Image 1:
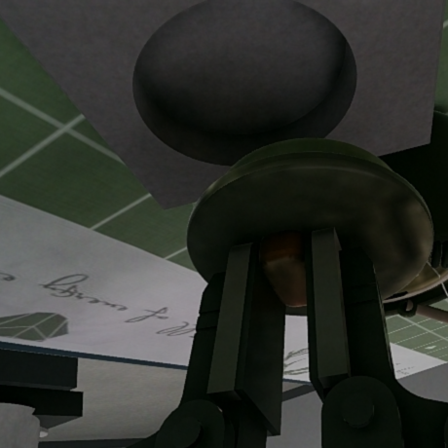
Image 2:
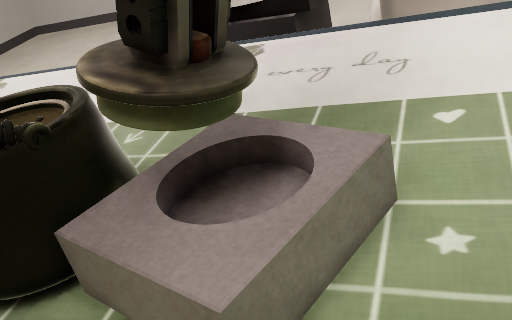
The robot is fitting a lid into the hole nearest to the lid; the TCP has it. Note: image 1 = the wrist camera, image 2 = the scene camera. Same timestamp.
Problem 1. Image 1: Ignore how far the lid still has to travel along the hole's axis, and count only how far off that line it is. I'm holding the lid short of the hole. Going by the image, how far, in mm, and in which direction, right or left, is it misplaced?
9.4 mm, right

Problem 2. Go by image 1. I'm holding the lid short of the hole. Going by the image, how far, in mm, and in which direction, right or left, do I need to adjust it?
9.4 mm, left

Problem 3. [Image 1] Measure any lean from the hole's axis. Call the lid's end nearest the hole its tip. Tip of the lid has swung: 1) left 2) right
2

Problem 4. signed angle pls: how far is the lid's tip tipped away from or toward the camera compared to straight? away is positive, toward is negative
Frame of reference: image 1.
+12°

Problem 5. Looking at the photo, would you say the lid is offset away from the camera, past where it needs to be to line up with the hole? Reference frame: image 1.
Yes
